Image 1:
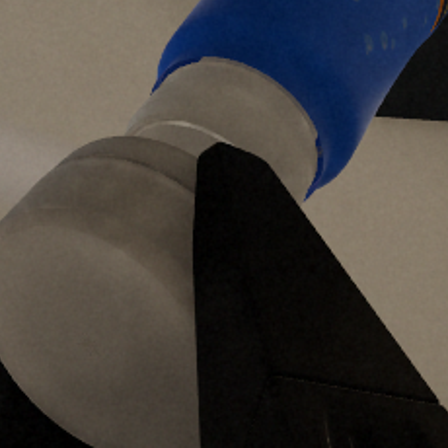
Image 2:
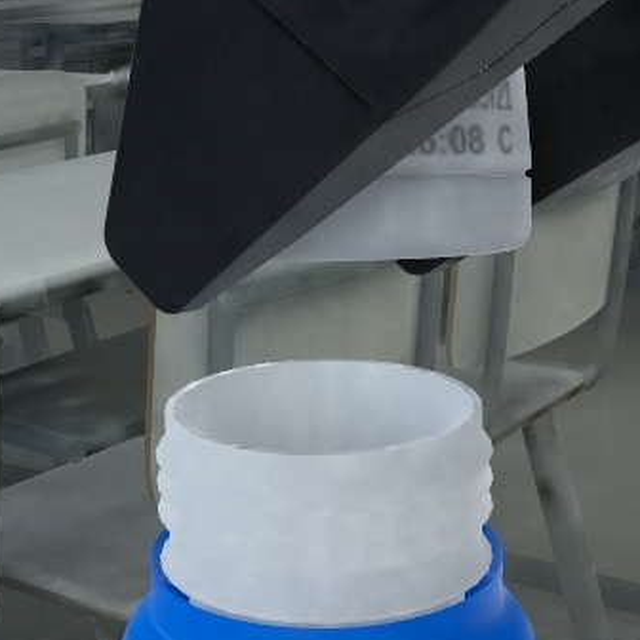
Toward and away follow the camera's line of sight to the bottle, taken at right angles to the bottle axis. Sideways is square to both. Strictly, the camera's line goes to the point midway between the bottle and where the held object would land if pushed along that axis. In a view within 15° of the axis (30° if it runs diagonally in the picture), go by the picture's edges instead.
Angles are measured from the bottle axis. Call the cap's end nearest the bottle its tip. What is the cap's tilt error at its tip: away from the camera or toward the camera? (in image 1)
The tip is off by 9° away from the camera.
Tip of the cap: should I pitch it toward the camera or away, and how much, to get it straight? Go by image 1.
Toward, 9°
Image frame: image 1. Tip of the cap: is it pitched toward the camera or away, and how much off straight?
Away, 9°
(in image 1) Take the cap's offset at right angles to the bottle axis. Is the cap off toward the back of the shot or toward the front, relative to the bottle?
Toward the front
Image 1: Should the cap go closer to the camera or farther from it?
Farther
